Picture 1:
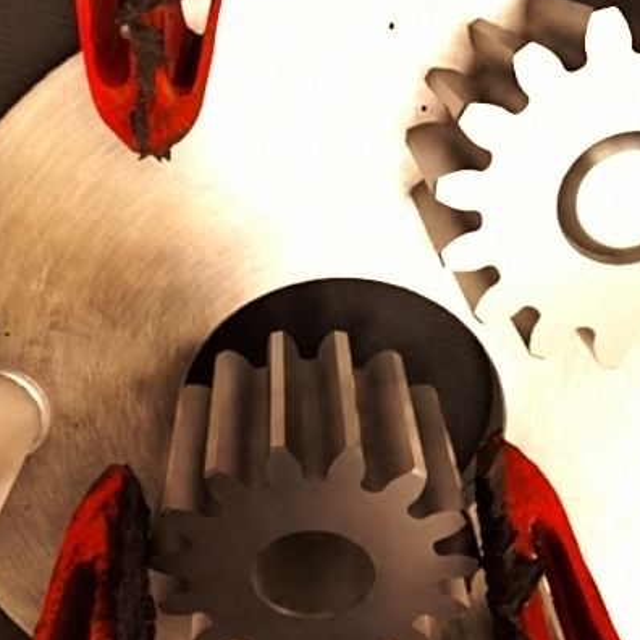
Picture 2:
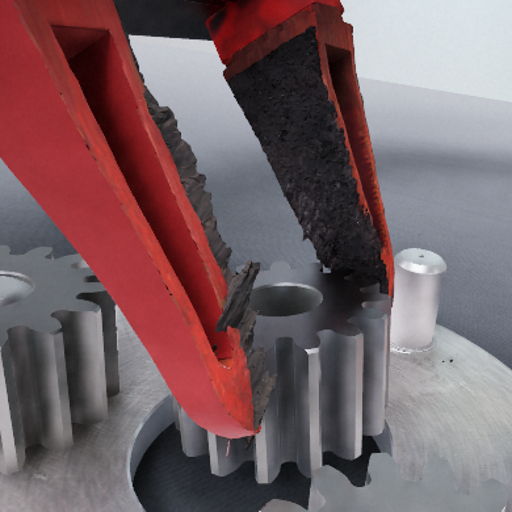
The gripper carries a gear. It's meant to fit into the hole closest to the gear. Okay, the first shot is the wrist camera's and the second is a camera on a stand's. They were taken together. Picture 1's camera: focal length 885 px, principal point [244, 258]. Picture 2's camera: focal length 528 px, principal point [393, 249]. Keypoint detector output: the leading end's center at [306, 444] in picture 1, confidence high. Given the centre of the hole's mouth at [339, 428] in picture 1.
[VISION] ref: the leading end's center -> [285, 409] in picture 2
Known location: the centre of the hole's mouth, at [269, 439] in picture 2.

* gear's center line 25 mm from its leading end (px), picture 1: [312, 574]
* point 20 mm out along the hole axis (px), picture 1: [348, 508]
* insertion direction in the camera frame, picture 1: [0.04, -0.36, 0.93]
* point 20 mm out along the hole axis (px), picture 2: [275, 356]
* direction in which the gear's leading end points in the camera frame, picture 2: [-0.03, 0.95, 0.32]
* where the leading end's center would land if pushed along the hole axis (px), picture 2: [284, 424]
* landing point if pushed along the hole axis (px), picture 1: [306, 430]

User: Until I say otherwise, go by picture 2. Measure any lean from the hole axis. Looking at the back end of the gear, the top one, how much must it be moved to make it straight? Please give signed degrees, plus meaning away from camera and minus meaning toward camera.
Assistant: -4°

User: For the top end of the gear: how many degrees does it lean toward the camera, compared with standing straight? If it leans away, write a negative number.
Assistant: -4°

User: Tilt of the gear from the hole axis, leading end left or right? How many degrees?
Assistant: right, 6 degrees

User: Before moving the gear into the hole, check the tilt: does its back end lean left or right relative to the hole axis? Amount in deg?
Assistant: left, 6 degrees

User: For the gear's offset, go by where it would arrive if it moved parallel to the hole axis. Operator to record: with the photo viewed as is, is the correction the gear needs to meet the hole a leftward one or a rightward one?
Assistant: Leftward

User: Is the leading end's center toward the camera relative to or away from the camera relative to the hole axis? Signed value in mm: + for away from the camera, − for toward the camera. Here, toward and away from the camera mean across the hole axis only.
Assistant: 4.4

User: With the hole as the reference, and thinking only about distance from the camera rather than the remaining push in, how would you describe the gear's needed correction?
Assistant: Closer to the camera

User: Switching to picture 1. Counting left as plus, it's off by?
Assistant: 5.2 mm

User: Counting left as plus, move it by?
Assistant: -5.2 mm
